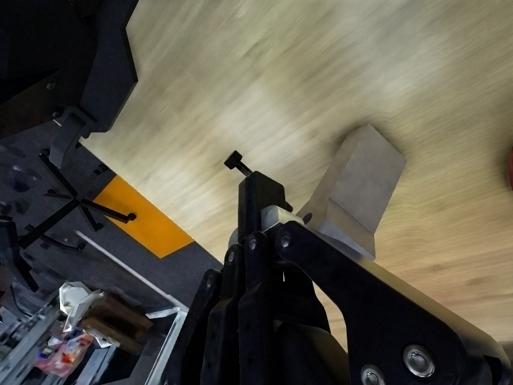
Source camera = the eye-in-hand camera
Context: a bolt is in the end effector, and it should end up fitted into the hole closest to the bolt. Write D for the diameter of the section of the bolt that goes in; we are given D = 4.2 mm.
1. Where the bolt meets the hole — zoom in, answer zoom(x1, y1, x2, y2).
zoom(250, 160, 350, 260)
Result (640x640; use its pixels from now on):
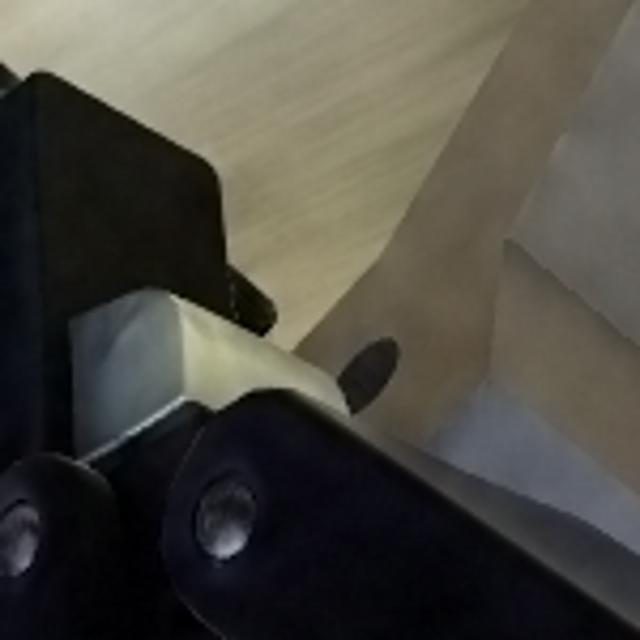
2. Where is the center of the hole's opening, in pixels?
(363, 378)
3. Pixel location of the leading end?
(265, 325)
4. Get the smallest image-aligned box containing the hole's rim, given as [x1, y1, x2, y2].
[329, 338, 399, 418]
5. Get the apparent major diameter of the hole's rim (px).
97 px
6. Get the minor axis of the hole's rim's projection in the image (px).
43 px
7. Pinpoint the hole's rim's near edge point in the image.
(381, 391)
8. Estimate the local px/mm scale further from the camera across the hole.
4.7
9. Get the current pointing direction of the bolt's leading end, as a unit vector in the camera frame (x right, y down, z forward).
[0.73, 0.63, 0.26]
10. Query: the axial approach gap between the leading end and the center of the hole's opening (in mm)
13.1 mm
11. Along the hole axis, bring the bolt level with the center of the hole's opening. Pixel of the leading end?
(369, 407)
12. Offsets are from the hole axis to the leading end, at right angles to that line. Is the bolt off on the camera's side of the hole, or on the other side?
the camera's side
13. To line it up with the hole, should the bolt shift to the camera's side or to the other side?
the other side
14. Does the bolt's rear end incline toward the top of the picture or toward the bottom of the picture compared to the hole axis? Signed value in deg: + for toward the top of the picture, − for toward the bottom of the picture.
3
